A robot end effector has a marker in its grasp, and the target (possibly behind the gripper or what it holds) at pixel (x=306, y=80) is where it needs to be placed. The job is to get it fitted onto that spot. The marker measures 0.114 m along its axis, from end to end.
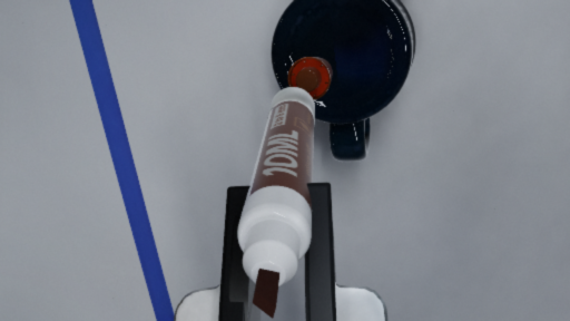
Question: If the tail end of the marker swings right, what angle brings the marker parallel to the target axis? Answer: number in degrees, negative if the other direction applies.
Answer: -9
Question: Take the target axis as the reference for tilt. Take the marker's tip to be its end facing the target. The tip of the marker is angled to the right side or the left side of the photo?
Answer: It is angled to the left side.
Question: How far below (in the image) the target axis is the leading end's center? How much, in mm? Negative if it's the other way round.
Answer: 8.9
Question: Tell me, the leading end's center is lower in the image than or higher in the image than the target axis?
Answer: lower
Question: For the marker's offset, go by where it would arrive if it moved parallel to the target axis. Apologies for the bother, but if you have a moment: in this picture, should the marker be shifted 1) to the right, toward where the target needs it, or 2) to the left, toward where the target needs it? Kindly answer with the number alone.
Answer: 1
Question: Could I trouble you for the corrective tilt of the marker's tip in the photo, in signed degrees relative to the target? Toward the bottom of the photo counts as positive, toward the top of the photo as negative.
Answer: +8°
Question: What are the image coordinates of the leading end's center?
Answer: [293, 107]
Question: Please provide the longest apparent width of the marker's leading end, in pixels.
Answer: 44
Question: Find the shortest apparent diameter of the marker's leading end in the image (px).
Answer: 42
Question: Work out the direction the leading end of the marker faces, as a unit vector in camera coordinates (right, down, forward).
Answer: [0.06, -0.43, 0.90]
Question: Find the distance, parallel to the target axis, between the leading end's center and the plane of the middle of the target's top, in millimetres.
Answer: Unclear when looking along the axis: about 0 to 18 mm. A look from the side would settle it.
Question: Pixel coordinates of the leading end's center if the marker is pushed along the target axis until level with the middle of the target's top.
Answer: [300, 101]
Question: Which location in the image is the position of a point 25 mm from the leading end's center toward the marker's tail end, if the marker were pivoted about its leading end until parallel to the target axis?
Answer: [278, 121]
